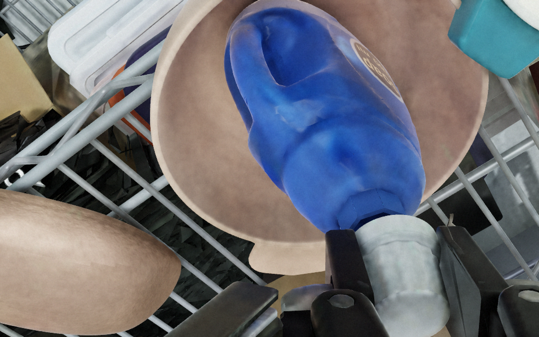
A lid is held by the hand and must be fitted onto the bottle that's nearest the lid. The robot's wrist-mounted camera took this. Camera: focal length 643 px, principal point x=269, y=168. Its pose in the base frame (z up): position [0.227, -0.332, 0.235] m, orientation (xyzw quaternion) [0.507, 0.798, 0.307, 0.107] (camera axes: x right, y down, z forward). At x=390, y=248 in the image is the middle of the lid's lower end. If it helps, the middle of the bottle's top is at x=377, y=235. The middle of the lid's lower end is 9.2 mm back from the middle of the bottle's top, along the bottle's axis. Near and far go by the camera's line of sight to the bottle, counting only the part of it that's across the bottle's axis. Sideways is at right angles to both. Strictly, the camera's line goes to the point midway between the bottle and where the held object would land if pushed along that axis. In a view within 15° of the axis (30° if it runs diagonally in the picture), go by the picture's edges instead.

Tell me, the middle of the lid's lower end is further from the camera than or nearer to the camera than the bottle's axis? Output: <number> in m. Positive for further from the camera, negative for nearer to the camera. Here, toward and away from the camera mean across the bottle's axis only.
-0.0034

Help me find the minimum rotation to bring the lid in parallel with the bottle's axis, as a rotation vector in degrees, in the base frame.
[-4, -4, 0]

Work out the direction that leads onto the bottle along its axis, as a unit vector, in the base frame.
[0.00, 0.00, -1.00]

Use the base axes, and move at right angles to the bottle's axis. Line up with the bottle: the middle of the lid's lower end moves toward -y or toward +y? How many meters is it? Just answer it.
0.0013 m +y

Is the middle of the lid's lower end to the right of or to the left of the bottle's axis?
Right

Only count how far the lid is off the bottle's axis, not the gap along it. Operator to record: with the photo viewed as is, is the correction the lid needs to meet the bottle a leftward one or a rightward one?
Leftward

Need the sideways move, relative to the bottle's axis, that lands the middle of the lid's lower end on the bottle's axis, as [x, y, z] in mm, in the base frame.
[3.6, 1.3, 0.0]

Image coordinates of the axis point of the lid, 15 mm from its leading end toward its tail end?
x=402, y=292

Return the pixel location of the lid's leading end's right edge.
x=436, y=234

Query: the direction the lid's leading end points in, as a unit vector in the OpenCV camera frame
[-0.04, -0.63, 0.78]

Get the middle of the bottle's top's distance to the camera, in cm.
18.2 cm

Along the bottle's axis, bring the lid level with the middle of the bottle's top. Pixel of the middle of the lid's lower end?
x=381, y=224
